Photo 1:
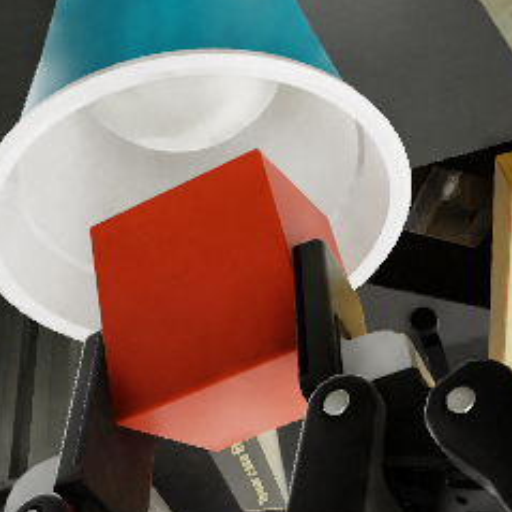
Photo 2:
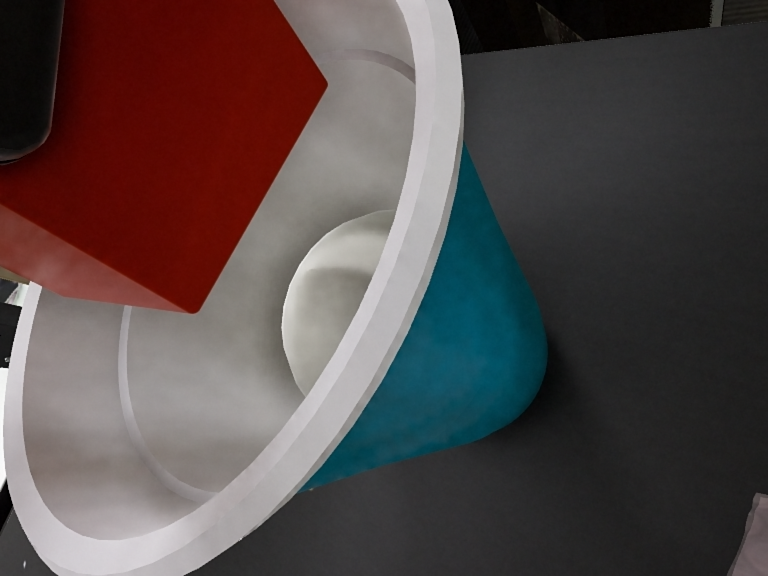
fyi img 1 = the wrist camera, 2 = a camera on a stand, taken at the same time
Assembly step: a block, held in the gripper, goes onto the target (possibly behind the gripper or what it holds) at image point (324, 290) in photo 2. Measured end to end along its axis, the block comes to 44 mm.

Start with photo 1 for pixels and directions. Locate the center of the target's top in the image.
(185, 112)
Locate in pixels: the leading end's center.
(215, 221)
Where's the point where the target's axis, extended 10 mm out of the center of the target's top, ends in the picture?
(188, 137)
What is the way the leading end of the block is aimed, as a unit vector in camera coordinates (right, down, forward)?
[-0.24, -0.76, 0.60]
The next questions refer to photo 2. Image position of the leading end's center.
(192, 197)
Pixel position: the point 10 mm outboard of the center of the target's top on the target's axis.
(294, 276)
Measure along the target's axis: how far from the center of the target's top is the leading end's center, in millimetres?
35 mm
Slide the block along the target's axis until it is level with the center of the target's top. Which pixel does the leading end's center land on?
(325, 266)
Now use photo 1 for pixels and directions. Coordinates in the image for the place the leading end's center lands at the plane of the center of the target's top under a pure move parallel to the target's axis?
(202, 122)
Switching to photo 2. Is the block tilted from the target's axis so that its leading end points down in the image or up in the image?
down
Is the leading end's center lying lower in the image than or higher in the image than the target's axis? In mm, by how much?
higher, 5 mm
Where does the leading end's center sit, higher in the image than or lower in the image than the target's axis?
higher
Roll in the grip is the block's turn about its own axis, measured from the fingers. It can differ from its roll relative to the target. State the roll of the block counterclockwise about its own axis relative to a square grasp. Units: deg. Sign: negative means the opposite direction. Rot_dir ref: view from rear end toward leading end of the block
+1
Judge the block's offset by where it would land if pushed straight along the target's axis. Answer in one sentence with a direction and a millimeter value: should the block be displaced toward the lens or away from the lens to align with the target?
It should be displaced 3 mm toward the lens.
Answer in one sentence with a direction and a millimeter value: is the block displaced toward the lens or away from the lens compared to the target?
It is displaced 3 mm away from the lens.
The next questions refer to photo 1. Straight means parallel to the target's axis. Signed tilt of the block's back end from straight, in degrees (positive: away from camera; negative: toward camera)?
+12°
